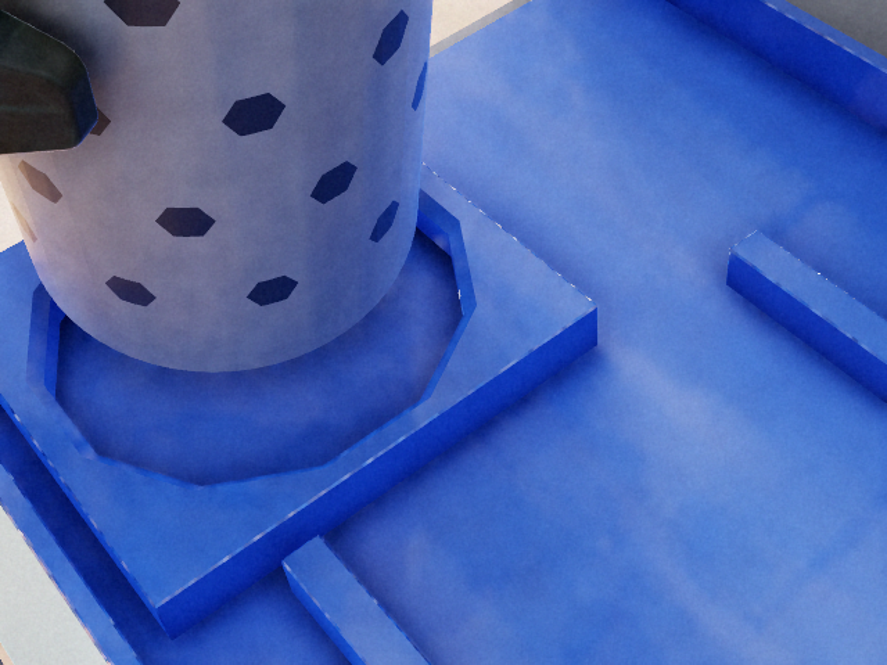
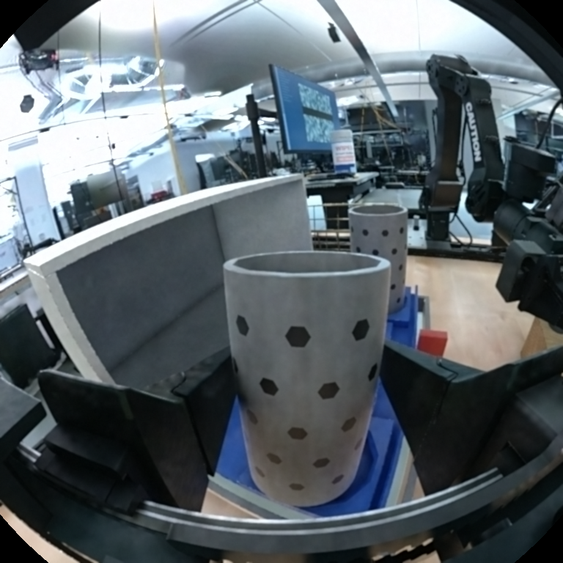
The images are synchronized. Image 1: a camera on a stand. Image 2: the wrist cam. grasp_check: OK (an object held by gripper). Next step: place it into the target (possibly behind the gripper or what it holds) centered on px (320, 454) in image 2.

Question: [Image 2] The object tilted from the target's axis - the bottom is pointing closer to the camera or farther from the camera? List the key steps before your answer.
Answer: If it were straight, the object would be seen about 23° from end-on
It's seen about 36° from end-on
Its rear end leans 36 - 23 = 13° farther from the camera, so its bottom points closer to the camera
Answer: closer
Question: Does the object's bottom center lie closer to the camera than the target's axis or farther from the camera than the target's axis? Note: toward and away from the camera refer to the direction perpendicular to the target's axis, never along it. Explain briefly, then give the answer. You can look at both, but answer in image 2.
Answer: Image 2: bottom at [303, 462], target at [320, 454]
Image 1: bottom at [223, 200], target at [248, 298]
Let g be the gap along the axis, d the offset away from image 2's camera, and s the offset to the right in image 2
s ≈ -10.0 mm
In image 2 it looks -3.4 mm out along the axis: 0.41 g + 0.91 d + 0.07 s = -3.4
In image 1 it looks 15.1 mm out along the axis: 0.69 g - 0.45 d - 0.56 s = 15.1
Solving: g = 9.1 mm, d = -7.1 mm
Answer: closer
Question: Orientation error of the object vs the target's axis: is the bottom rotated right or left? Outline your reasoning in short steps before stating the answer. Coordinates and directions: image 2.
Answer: Bottom at [303, 462]
50 mm back along its center line: [306, 395]
If it were straight, that would be at [292, 415]
The difference has a component of 16.2 px right
At about 2.42 px/mm, that's 16.2 / 2.42 = 6.7 mm
Its rear end leans asin(6.7 / 50) = 8° that way, so its bottom points left
Answer: left
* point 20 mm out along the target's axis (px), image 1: [218, 201]
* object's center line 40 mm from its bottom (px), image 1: [196, 16]
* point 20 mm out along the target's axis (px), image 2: [319, 440]
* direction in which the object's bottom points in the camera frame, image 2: [0.03, 0.98, 0.22]
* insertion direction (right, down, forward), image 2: [0.15, 0.89, 0.43]
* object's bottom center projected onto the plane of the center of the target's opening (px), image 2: [305, 467]
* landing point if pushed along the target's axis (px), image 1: [236, 242]
